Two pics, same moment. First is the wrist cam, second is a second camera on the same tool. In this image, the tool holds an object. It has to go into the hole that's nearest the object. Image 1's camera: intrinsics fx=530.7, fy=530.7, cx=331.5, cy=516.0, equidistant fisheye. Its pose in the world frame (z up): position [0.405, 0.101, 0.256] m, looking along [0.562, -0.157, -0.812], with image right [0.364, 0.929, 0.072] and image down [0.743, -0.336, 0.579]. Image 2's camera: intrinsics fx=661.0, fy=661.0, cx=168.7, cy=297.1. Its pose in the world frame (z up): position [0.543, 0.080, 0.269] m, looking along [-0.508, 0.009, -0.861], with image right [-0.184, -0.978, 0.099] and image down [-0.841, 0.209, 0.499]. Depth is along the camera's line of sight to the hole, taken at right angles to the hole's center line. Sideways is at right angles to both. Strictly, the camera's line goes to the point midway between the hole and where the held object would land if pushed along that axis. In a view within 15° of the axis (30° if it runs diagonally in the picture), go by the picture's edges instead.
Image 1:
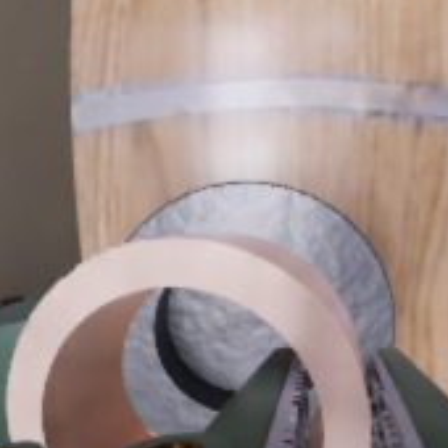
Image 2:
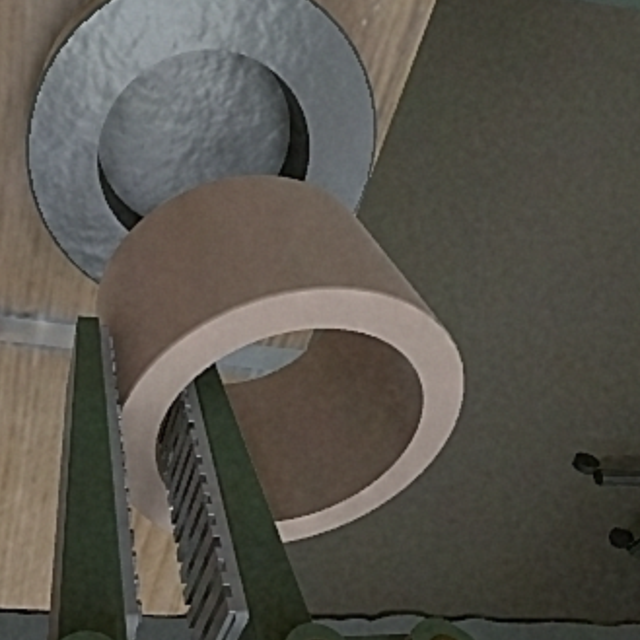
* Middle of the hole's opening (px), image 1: (244, 332)
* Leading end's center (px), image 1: (220, 371)
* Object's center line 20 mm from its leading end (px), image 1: (205, 392)
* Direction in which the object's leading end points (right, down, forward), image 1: [0.00, -0.51, 0.86]
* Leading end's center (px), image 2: (237, 304)
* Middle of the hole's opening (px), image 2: (204, 162)
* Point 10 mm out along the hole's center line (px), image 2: (208, 170)
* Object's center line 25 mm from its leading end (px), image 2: (260, 362)
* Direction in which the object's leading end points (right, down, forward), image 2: [-0.15, -0.57, 0.81]
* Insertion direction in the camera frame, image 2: [-0.10, -0.50, 0.86]
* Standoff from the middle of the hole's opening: 86 mm
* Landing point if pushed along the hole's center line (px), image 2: (196, 192)
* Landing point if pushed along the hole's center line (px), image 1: (244, 305)
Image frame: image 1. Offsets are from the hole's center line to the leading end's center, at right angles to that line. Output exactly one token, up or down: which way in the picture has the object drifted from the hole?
up
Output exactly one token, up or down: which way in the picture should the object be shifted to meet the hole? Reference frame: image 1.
down
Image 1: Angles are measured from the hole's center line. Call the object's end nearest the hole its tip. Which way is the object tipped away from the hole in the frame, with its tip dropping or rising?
dropping
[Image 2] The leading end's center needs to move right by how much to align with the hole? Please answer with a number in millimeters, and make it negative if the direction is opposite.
+8
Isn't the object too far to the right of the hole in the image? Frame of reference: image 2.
No
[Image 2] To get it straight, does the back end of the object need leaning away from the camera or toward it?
Toward the camera
